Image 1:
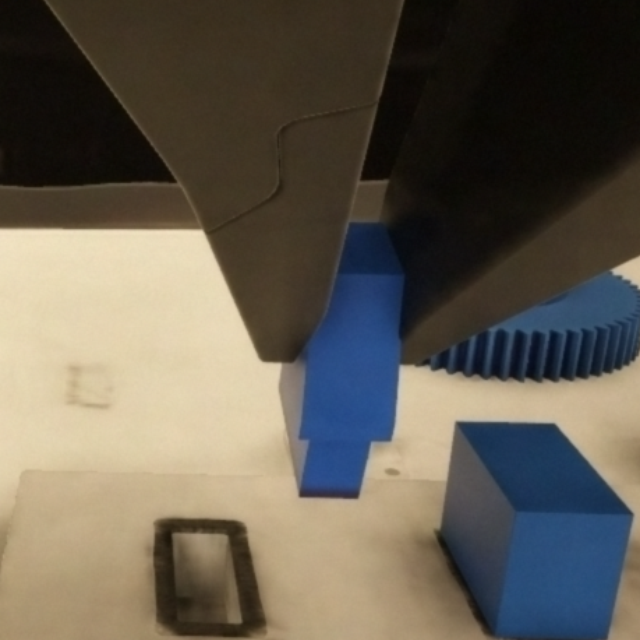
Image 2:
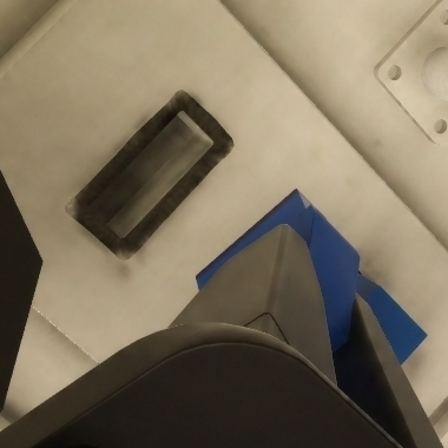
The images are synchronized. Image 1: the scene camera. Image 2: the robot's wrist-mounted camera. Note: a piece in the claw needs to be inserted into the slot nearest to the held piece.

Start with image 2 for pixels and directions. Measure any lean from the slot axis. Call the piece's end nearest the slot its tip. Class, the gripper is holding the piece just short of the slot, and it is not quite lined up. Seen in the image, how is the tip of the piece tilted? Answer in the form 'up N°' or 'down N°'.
up 11°

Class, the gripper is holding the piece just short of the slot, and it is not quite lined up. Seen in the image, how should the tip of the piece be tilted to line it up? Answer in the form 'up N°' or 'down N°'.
down 11°

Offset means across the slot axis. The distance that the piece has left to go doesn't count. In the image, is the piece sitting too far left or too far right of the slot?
Right

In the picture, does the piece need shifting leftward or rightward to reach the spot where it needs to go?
It needs shifting leftward.

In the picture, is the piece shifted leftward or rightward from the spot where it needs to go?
It's shifted rightward.

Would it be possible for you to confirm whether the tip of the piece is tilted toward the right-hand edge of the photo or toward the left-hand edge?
It is tilted toward the right-hand edge.

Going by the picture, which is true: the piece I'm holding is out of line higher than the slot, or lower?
lower
